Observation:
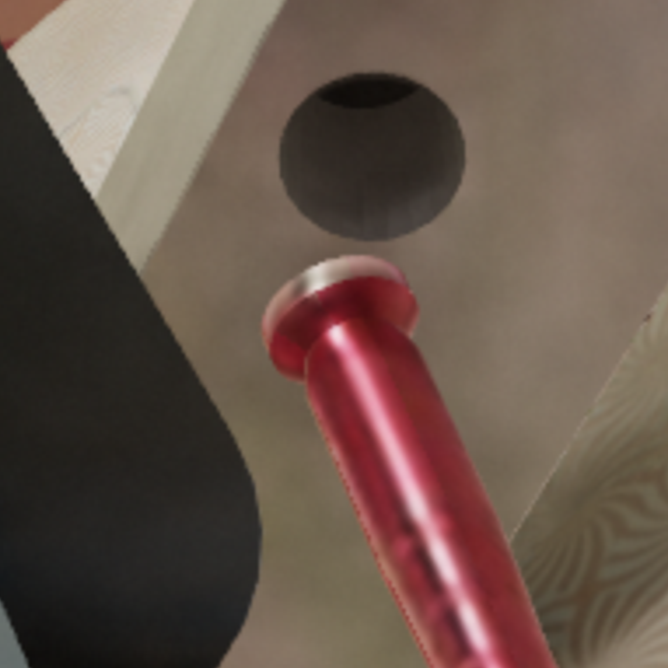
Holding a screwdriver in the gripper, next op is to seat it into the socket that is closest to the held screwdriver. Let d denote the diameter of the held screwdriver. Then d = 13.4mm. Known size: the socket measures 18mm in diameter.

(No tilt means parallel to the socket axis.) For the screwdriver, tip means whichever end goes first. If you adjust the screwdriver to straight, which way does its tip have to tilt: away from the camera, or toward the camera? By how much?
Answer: Away from the camera, 20 degrees

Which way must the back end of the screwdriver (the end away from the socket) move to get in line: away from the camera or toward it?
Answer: Toward it

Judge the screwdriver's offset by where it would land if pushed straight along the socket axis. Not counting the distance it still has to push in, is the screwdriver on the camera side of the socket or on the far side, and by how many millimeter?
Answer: On the camera side, 1 mm.

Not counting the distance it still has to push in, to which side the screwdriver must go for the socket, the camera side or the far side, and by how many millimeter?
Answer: To the far side, 1 mm.

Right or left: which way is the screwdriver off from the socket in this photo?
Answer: It's off to the left.

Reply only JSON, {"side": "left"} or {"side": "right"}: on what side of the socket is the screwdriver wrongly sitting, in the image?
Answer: {"side": "left"}

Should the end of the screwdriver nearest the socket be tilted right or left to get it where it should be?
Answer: right

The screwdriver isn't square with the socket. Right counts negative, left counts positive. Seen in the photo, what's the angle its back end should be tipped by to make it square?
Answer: 16°

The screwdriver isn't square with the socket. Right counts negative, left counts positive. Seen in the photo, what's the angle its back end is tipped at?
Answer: -16°
